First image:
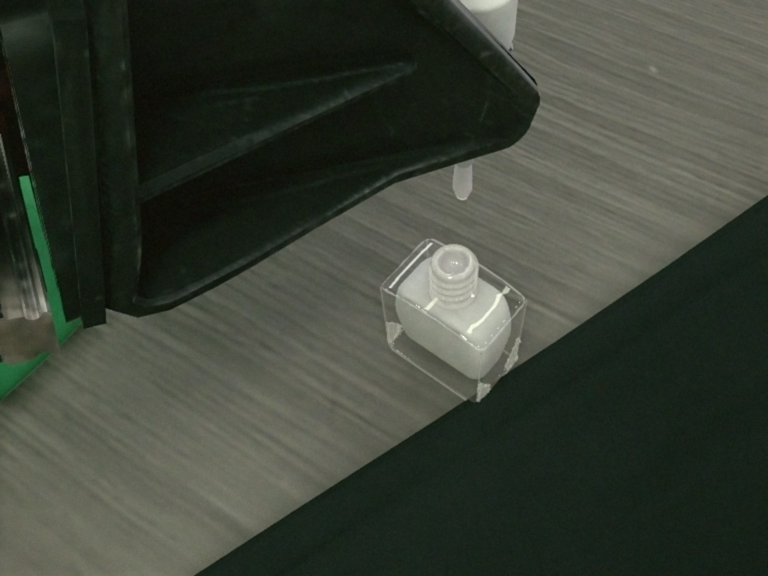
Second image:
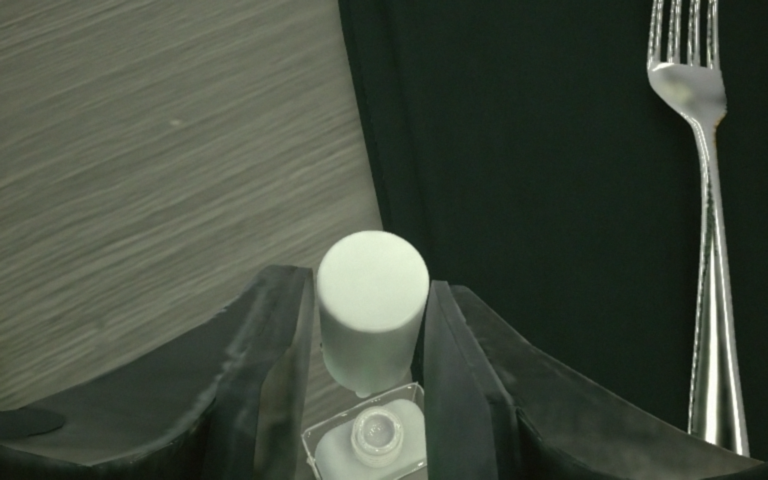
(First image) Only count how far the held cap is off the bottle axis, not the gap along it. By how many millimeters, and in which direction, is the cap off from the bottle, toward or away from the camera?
4 mm away from the camera
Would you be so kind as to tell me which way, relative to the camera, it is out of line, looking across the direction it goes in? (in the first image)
Away from the camera
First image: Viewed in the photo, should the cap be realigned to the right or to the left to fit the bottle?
Left
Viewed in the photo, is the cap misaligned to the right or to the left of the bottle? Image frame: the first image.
Right
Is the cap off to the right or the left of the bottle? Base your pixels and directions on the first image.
It's off to the right.
